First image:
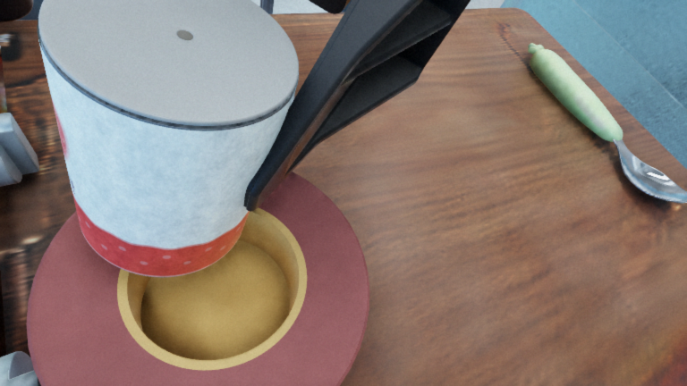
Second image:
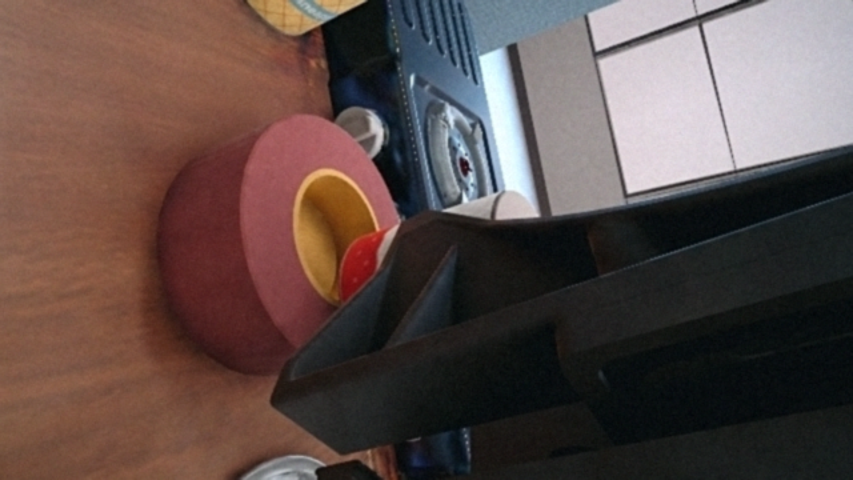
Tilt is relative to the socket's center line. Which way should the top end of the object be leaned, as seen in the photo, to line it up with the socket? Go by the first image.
Left
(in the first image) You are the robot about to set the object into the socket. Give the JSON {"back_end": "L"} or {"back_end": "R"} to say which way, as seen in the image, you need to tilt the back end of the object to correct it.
{"back_end": "L"}
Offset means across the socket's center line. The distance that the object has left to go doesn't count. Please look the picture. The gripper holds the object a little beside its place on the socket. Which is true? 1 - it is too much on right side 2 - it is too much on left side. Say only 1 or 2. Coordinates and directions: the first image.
2
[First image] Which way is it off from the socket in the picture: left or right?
Left
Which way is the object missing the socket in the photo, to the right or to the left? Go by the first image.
It's missing it to the left.
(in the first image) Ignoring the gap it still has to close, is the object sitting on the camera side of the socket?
No
